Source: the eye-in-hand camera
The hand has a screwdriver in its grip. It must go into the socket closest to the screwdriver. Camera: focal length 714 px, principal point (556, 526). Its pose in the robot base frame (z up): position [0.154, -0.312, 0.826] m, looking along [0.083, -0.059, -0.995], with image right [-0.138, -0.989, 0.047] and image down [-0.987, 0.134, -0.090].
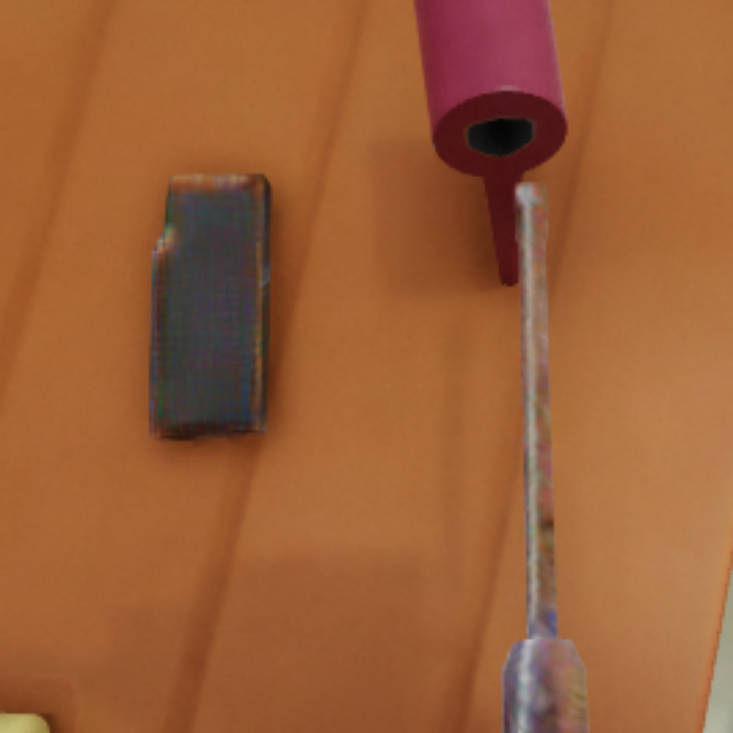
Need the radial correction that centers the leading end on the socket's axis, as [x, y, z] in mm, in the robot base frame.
[0.0, 3.9, 2.8]

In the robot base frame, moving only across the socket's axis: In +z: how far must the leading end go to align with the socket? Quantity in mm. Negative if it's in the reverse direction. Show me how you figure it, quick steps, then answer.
Move right ≈ -3.7 mm, along [0.00, -1.00, 0.07]
Move away from the camera ≈ -3.1 mm, along [0.00, -0.07, -1.00]
z: -3.7 × 0.07 + -3.1 × -1.0 = 2.8 mm
Answer: 2.8

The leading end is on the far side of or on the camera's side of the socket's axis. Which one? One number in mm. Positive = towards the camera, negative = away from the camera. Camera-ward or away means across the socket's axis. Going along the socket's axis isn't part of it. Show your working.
Leading end at (530, 186), socket at (500, 138)
Gap along the axis ≈ 6.8 mm
Pushed straight in, it lands at (524, 146)
Its miss has a component of 12.0 px away from the camera
Scale that way ≈ 3.88 px/mm
Offset = 12.0 / 3.88 = 3.1 mm
Answer: -3.1

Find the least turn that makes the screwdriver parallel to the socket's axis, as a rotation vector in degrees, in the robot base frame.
[0, -9, 6]

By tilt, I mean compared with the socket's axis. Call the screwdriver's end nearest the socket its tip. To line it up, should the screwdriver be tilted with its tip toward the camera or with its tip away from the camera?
Tilt it 9° with its tip toward the camera.

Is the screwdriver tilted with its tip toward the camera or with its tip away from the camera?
It's tilted 9° with its tip away from the camera.

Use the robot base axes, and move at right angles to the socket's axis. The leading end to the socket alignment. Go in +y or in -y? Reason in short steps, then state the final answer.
Move right ≈ -3.7 mm, along [0.00, -1.00, 0.07]
Move away from the camera ≈ -3.1 mm, along [0.00, -0.07, -1.00]
y: -3.7 × -1.0 + -3.1 × -0.07 = 3.9 mm
Answer: +y

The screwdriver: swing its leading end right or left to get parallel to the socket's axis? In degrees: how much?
left, 6 deg

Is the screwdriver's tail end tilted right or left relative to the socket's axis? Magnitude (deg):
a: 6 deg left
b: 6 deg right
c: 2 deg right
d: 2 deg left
a
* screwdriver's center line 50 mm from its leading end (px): (538, 480)
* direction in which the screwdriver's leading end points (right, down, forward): [-0.03, -0.97, 0.24]
